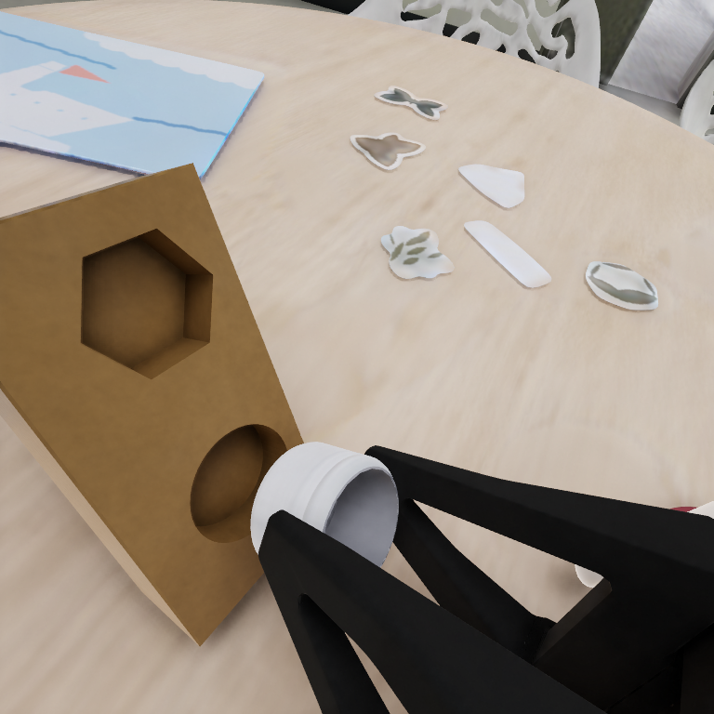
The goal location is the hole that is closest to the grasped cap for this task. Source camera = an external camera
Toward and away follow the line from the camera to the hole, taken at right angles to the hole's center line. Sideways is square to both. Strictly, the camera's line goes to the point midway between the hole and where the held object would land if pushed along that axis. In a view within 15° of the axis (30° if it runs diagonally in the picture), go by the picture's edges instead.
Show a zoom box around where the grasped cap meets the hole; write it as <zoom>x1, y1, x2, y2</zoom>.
<zoom>130, 320, 450, 640</zoom>
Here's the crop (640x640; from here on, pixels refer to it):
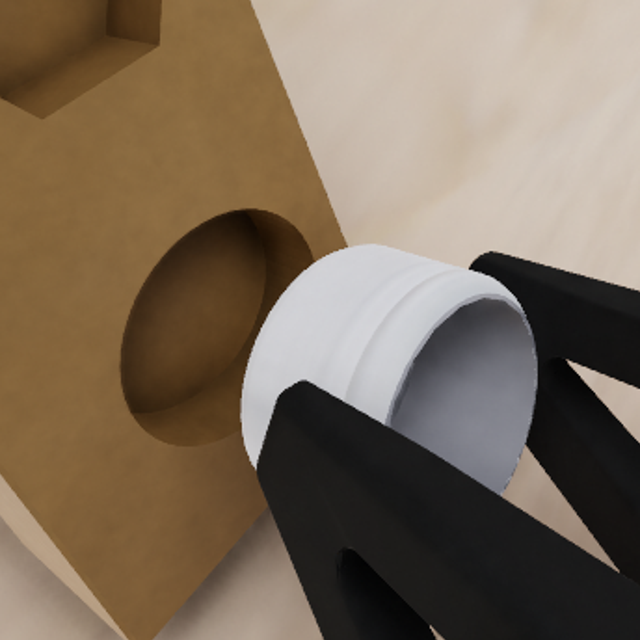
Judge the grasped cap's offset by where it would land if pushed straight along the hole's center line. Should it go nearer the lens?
No
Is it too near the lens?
Yes
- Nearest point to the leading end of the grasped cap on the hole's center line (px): (341, 380)
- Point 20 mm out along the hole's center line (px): (322, 371)
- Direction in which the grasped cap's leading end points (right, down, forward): [-0.78, -0.08, 0.62]
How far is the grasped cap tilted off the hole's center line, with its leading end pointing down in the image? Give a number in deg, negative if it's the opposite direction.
+2
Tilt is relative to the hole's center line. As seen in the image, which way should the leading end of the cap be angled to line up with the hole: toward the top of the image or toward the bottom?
top
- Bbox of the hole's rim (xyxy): [120, 209, 317, 446]
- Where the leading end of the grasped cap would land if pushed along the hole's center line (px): (222, 312)
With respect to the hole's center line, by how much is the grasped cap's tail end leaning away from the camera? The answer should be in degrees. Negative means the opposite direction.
-2
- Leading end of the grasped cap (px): (335, 366)
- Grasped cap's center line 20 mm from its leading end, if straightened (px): (455, 423)
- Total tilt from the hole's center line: 3 degrees
